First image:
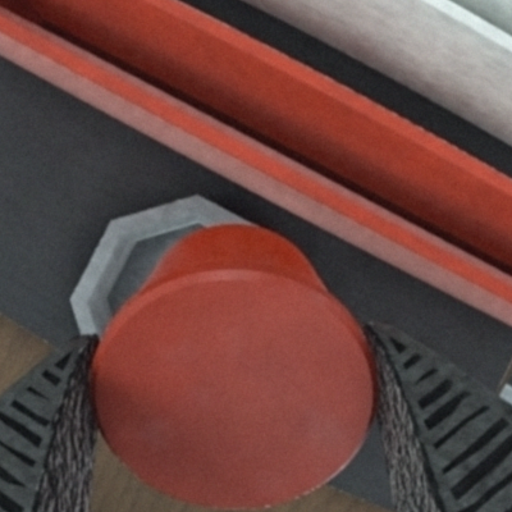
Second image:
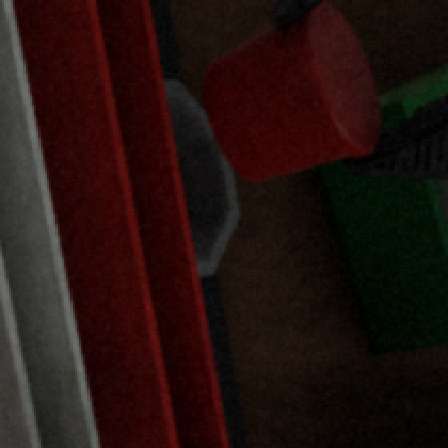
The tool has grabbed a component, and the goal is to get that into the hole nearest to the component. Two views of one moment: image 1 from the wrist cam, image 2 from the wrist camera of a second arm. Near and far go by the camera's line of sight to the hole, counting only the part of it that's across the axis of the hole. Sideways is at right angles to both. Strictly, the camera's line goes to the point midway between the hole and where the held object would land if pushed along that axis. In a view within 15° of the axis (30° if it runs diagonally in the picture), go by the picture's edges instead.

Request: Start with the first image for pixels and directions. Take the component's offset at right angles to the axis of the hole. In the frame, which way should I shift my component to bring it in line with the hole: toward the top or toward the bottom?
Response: bottom
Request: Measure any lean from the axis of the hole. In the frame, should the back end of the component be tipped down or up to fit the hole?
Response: up
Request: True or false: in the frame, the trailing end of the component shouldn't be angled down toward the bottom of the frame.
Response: True
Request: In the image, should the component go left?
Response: Yes
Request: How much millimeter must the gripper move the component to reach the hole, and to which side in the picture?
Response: 12 mm to the left
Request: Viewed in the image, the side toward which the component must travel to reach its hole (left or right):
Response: Left
